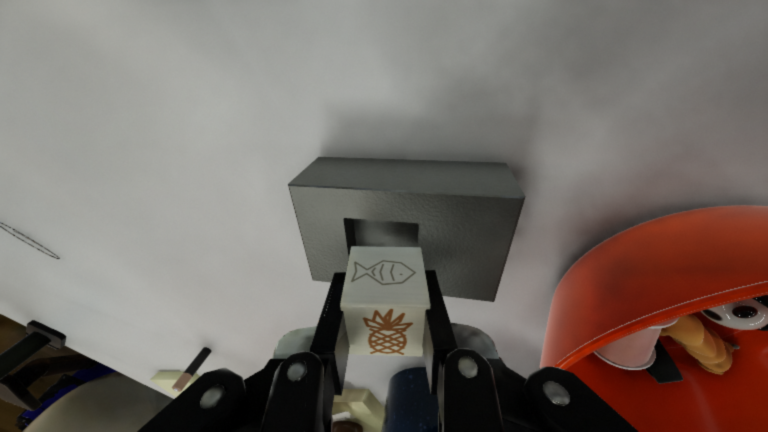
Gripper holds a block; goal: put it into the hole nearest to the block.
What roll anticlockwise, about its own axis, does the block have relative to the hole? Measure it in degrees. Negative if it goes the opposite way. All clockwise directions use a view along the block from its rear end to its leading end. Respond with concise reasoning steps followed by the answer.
Across its leading end, its midline runs from [352, 271] to [418, 272]
Matched to the hole, that would run from [352, 272] to [418, 271]
So it's rolled about 2° clockwise
Answer: -2
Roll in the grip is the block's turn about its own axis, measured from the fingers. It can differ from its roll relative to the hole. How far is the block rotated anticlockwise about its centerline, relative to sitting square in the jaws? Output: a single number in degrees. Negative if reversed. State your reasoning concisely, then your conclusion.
Across its leading end, its midline runs from [352, 271] to [418, 272]
Square in the fingers, that would run from [352, 271] to [418, 271]
So it's rolled about 1° clockwise
Answer: -1
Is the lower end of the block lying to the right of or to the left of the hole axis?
right
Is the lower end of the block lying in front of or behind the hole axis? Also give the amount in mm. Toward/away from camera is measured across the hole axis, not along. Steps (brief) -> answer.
Leading end at [385, 271], hole at [381, 250]
Gap along the axis ≈ 9.4 mm
Pushed straight in, it lands at [388, 258]
Its miss has a component of 5.5 px away from the viewer
Scale that way ≈ 1.54 px/mm
Offset = 5.5 / 1.54 = 3.6 mm
Answer: behind, 3.6 mm
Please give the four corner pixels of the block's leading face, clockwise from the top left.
[350, 245], [421, 246], [416, 294], [354, 293]
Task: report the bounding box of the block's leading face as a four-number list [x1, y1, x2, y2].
[350, 245, 421, 294]
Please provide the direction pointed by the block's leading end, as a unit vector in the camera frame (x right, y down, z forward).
[0.01, -0.54, 0.84]
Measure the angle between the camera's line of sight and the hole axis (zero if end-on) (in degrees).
42 deg
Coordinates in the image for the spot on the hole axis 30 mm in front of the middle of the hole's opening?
[366, 300]
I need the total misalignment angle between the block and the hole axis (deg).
10 deg
